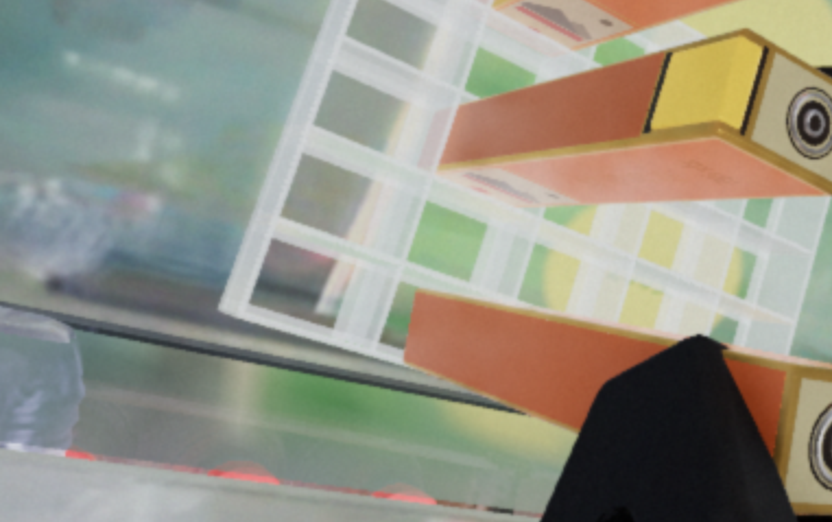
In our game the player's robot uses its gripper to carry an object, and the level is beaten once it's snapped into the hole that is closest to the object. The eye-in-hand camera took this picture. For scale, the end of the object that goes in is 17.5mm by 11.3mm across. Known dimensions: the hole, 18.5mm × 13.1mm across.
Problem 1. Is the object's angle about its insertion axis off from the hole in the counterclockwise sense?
Yes.
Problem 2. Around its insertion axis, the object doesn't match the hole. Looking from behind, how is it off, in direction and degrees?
Counter-clockwise by 9°
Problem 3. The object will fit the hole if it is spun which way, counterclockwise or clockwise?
clockwise
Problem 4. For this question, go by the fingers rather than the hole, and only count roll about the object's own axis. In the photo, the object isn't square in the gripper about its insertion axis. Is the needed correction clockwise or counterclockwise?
Clockwise
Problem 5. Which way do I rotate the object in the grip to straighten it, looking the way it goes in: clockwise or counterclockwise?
clockwise
